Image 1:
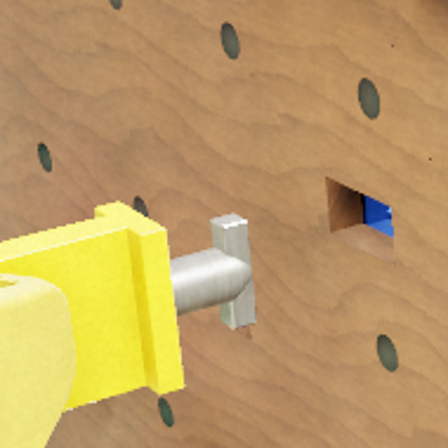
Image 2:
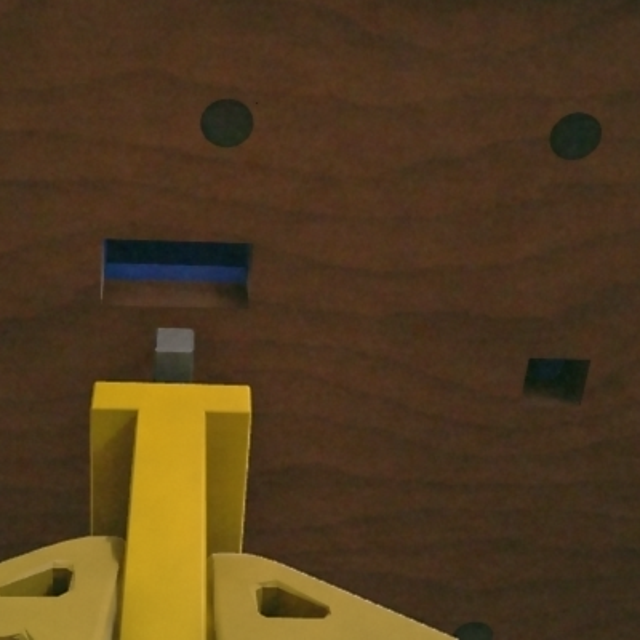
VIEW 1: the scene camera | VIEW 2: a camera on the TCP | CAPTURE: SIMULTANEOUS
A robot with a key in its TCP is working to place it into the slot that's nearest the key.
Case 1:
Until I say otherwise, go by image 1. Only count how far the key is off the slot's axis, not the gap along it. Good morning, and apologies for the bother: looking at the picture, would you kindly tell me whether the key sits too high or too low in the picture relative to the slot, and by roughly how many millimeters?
Too low, by 2.2 mm

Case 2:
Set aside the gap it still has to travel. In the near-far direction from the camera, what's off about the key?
It's too far from the camera.

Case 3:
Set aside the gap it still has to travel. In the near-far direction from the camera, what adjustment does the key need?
Move it nearer the camera.

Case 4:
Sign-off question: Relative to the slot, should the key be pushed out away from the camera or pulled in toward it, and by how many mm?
In toward the camera, 1.1 mm
